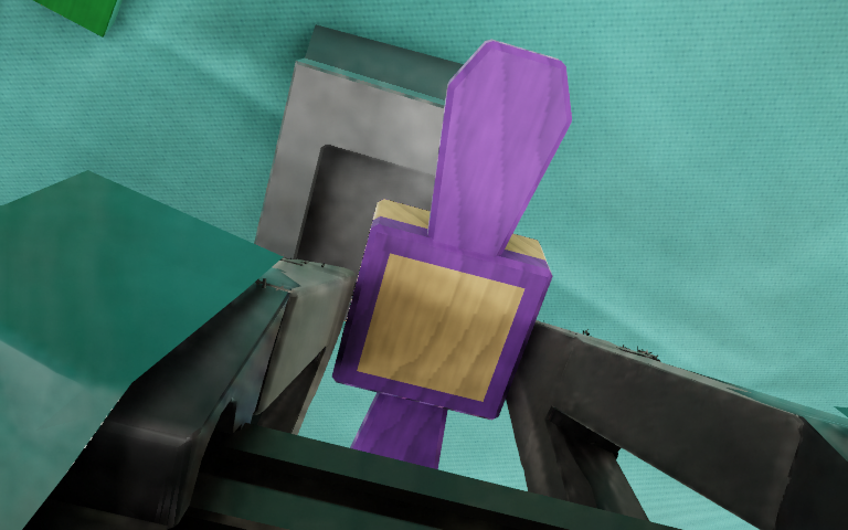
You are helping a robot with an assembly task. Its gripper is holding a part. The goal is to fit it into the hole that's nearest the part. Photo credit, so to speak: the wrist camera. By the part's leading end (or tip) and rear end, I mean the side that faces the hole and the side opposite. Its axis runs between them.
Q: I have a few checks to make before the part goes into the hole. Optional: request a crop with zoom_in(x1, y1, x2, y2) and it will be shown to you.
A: zoom_in(180, 0, 670, 490)
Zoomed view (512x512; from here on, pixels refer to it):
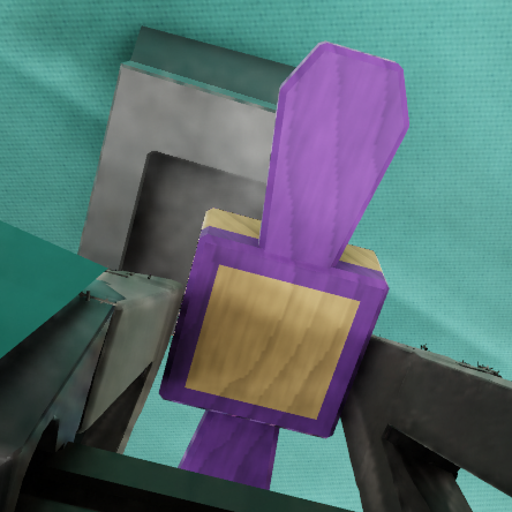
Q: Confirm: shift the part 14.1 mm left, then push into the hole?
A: No. Tilt the part's rear end 4 degrees towards the camera, pivoting on its leading end. Then make that move, and push it straight in.
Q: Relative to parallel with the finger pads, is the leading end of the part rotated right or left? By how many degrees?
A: 0 degrees
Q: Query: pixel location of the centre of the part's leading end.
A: (269, 304)
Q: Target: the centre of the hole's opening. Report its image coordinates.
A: (203, 243)
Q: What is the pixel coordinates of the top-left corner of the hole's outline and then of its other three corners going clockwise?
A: (148, 148), (298, 192), (254, 329), (112, 291)
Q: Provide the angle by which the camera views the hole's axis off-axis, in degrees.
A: 17 degrees
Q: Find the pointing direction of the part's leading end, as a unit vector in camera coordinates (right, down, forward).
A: [0.01, -0.39, 0.92]
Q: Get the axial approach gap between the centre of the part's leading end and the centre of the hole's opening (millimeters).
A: 37.0 mm
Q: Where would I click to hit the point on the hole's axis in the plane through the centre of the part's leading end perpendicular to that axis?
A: (193, 299)
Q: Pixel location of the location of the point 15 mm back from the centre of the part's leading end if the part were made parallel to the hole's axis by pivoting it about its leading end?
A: (272, 337)
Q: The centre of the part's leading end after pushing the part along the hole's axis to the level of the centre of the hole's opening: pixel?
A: (264, 247)
